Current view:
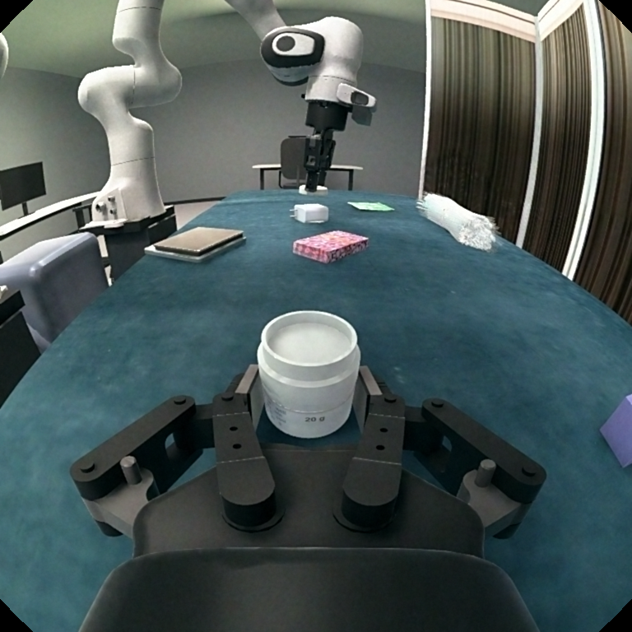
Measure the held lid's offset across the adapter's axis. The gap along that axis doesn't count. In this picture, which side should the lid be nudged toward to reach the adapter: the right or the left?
It should be nudged toward the left.
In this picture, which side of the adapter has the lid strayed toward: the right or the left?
It has strayed toward the right.
